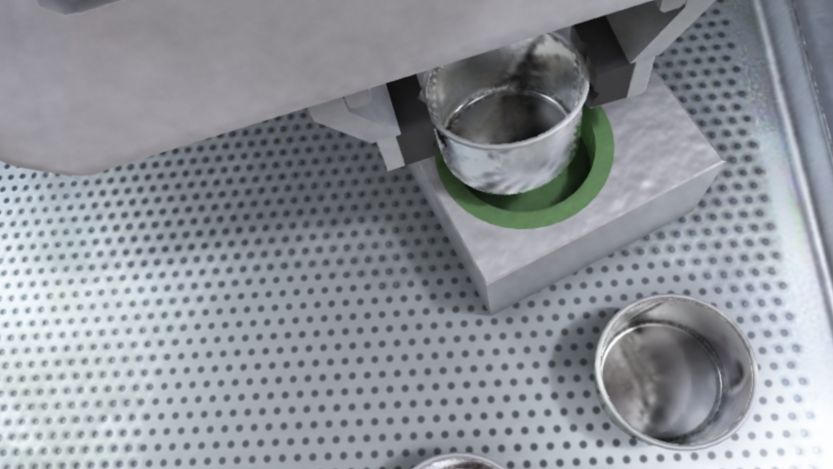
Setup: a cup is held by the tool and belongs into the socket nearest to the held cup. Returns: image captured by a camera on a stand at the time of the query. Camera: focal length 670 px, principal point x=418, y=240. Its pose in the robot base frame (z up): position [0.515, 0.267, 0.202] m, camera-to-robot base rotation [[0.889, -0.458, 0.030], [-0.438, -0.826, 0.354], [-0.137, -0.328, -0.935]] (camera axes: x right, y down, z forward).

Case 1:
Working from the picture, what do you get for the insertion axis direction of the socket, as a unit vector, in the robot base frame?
[0.00, 0.00, -1.00]
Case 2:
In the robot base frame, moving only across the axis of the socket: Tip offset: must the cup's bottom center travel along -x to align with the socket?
no
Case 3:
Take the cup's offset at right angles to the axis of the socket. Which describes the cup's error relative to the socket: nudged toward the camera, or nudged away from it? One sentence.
It's nudged toward the camera.
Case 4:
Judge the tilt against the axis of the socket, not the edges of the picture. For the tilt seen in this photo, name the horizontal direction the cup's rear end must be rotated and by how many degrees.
Right, 3°
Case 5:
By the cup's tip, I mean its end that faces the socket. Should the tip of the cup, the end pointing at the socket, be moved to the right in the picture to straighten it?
No
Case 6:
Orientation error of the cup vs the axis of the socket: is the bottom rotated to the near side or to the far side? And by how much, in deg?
11° to the near side
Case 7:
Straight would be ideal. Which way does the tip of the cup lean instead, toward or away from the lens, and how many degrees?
Toward the lens, 11°
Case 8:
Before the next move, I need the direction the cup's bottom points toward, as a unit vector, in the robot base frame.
[-0.04, -0.20, -0.98]
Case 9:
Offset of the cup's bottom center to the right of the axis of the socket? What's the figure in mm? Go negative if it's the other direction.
-3.8
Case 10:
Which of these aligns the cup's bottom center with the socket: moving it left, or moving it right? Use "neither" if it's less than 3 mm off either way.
right
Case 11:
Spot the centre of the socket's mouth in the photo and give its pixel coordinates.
x=522, y=145
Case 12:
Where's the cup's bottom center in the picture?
x=509, y=140
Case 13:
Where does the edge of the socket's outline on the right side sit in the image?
x=595, y=144
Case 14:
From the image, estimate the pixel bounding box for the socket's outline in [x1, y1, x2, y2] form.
[452, 84, 595, 211]
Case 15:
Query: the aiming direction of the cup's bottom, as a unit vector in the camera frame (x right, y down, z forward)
[0.18, 0.50, 0.84]
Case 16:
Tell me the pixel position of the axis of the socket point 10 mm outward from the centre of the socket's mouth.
x=523, y=129
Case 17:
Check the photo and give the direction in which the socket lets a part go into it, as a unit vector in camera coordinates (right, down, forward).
[0.14, 0.33, 0.93]
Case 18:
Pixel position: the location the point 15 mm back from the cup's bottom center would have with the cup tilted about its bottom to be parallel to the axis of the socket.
x=508, y=113
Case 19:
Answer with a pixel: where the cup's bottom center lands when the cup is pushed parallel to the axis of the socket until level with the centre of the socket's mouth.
x=509, y=149
